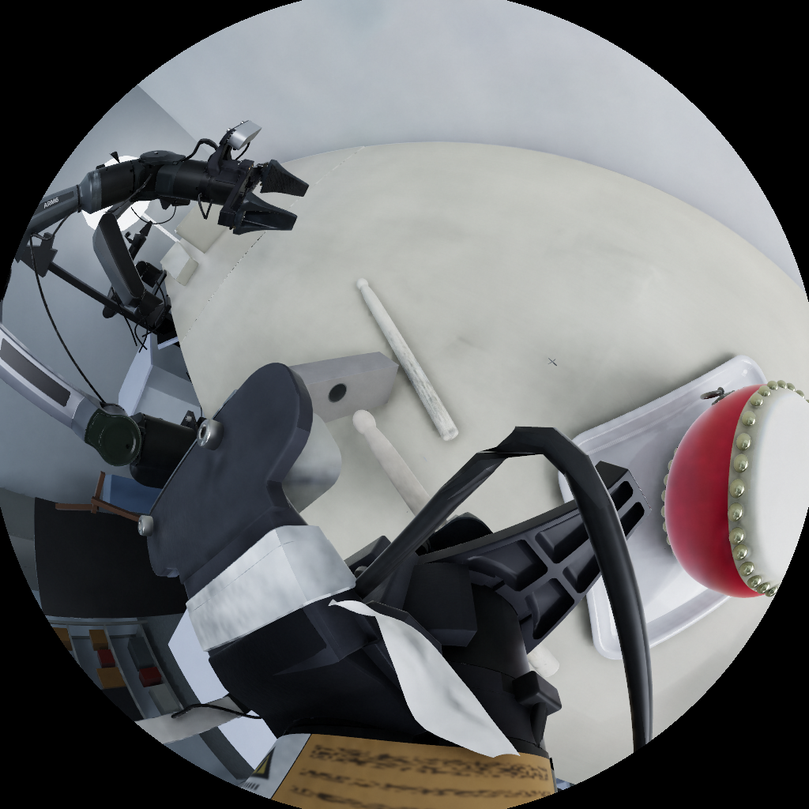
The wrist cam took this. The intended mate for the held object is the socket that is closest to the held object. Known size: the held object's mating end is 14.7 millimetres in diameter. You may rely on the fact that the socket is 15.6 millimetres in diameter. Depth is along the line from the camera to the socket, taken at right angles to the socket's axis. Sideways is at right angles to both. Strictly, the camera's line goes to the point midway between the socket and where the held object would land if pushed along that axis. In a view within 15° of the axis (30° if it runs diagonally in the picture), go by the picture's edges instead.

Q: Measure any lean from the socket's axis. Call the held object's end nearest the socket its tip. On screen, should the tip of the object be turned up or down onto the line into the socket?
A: down
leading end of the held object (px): (357, 411)
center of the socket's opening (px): (337, 393)
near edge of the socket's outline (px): (332, 388)
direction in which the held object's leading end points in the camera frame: [-0.56, -0.73, 0.40]
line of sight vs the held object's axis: 62°

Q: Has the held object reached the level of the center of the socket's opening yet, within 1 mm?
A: no
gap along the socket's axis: 24.8 mm
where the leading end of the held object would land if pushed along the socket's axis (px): (337, 393)
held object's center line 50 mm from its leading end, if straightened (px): (405, 456)
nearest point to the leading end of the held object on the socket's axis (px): (357, 411)
